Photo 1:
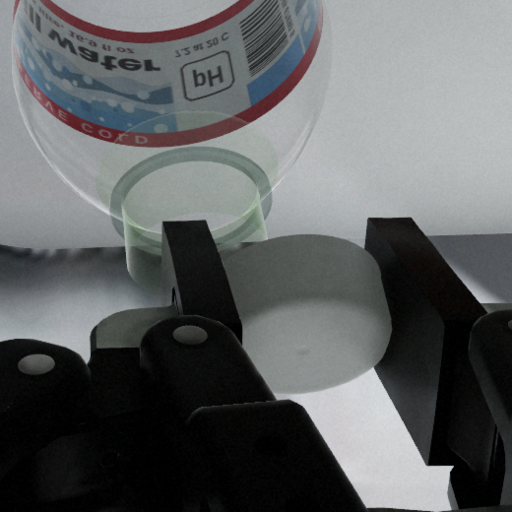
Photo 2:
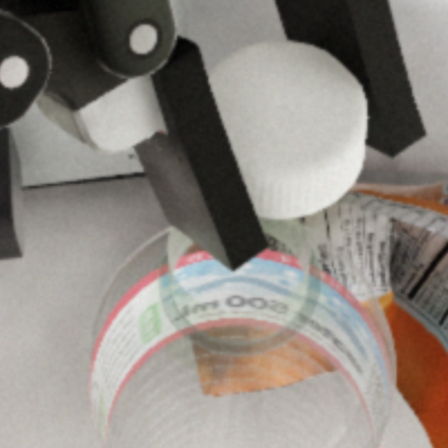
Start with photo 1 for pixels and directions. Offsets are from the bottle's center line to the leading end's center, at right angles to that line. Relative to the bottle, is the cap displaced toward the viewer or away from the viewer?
Toward the viewer

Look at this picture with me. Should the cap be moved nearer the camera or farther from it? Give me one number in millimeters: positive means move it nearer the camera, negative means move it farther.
-3.3 mm

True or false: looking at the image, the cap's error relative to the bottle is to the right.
True

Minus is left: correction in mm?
-14.0 mm
